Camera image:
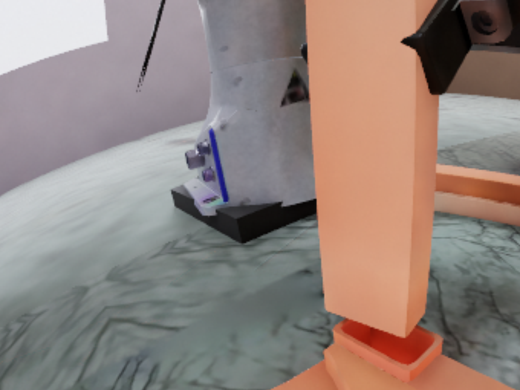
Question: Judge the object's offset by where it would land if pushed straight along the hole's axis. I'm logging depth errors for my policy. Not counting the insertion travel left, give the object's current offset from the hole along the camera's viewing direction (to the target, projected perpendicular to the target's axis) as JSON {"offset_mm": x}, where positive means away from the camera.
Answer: {"offset_mm": 3.9}
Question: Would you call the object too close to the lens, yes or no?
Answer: No
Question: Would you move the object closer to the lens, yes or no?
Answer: Yes
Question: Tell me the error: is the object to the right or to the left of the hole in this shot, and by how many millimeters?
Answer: To the left, 4.4 millimeters
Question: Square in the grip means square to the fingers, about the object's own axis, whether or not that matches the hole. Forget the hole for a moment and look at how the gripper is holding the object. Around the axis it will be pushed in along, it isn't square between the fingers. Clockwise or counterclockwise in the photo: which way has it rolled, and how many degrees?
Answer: counterclockwise, 8 degrees
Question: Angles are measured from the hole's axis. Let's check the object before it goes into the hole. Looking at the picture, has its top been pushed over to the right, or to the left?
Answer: Right
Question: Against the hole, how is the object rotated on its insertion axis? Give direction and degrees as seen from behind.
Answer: Anticlockwise 11°
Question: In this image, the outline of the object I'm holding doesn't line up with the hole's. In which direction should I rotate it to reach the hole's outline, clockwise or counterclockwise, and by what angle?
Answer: Clockwise, 11°.
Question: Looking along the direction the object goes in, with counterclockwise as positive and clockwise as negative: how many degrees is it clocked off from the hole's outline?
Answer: 11°
